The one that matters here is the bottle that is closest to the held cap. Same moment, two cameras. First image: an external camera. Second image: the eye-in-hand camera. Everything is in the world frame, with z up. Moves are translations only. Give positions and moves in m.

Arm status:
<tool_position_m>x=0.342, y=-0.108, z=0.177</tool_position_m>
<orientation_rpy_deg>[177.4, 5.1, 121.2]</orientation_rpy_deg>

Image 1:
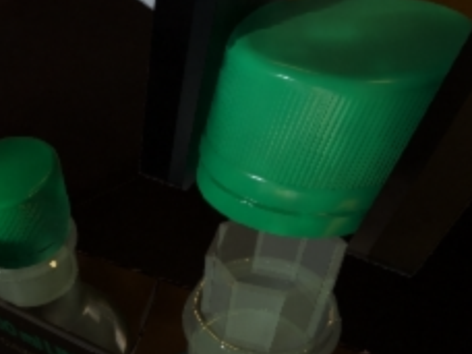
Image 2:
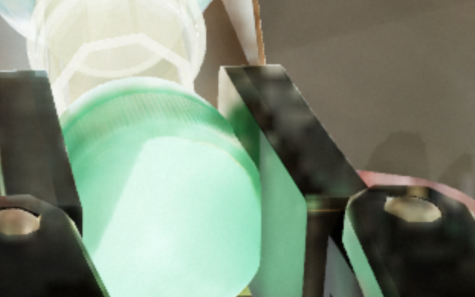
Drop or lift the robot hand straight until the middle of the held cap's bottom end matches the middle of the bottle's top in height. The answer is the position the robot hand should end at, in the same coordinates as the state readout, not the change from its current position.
x=0.342, y=-0.108, z=0.161

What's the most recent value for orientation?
[177.4, 5.1, 121.2]
